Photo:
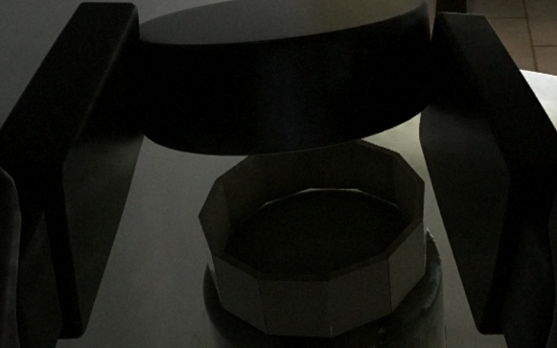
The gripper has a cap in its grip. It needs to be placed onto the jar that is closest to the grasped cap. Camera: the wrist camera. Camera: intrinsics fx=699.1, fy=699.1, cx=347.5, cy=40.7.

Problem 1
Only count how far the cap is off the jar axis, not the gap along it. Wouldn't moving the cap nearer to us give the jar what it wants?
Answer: No
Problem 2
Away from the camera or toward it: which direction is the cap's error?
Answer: Toward the camera.
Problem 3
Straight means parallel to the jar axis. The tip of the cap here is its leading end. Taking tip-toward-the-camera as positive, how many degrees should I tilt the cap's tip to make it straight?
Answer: -13.9 degrees
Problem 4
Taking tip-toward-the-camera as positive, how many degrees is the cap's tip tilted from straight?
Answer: 13.9 degrees
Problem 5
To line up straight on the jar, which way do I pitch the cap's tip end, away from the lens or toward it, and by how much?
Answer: Away from the lens, 13.9°
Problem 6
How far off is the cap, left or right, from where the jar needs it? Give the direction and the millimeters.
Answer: 2 mm left
